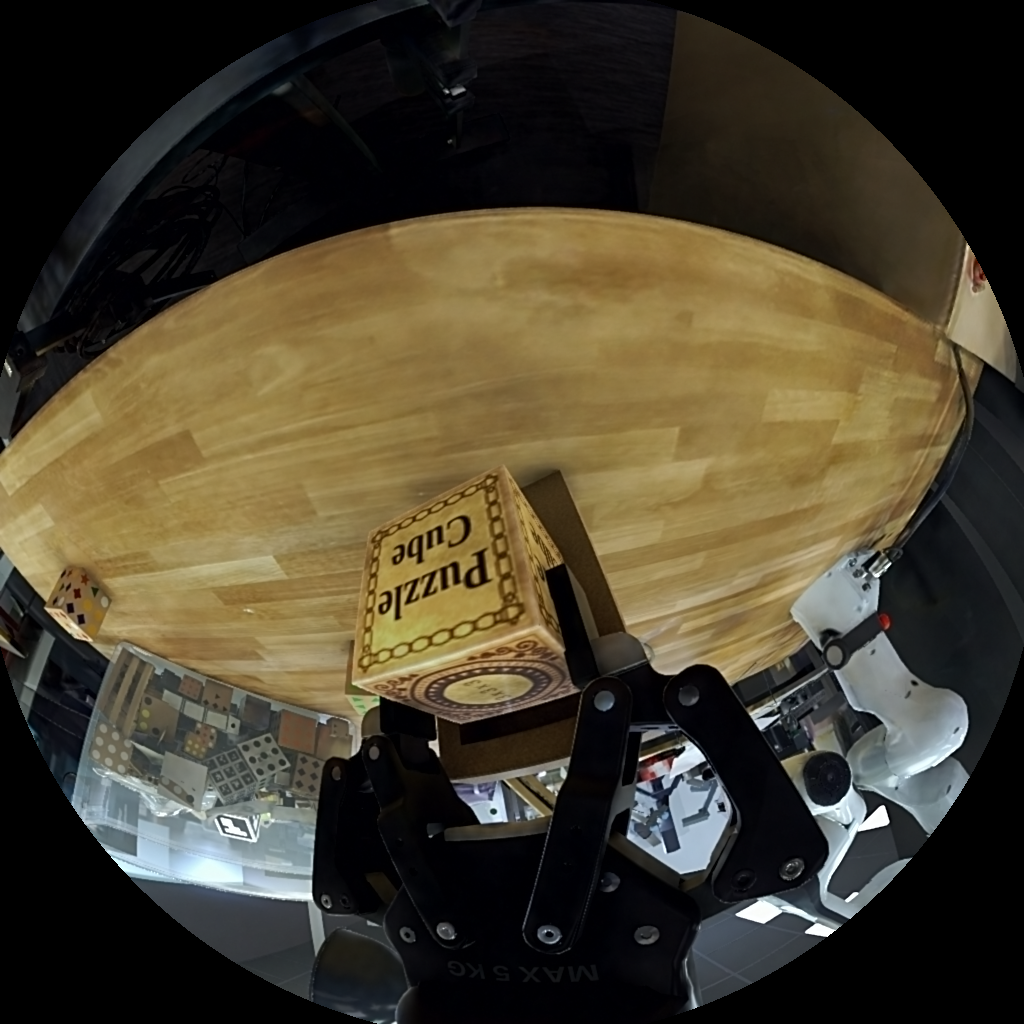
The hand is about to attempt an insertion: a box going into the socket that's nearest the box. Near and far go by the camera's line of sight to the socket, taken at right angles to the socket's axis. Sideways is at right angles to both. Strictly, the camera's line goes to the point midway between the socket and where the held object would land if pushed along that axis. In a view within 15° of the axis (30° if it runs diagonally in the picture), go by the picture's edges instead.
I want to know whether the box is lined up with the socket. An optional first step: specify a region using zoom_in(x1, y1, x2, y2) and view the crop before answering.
zoom_in(370, 500, 690, 820)
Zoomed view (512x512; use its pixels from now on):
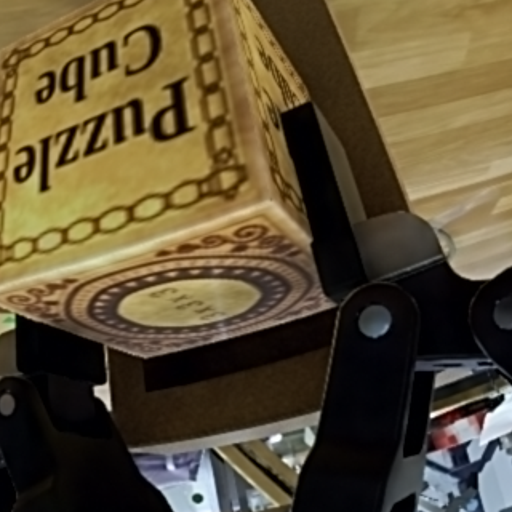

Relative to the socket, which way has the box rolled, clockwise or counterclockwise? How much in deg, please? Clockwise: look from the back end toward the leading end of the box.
0.7 degrees clockwise
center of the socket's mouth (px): [229, 258]
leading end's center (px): [230, 221]
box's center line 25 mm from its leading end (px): [182, 182]
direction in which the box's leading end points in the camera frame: [0.43, 0.61, 0.67]
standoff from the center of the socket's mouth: 10.7 mm
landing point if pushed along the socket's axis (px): [247, 235]
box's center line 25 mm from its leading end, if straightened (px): [181, 181]
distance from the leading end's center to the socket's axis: 7.8 mm
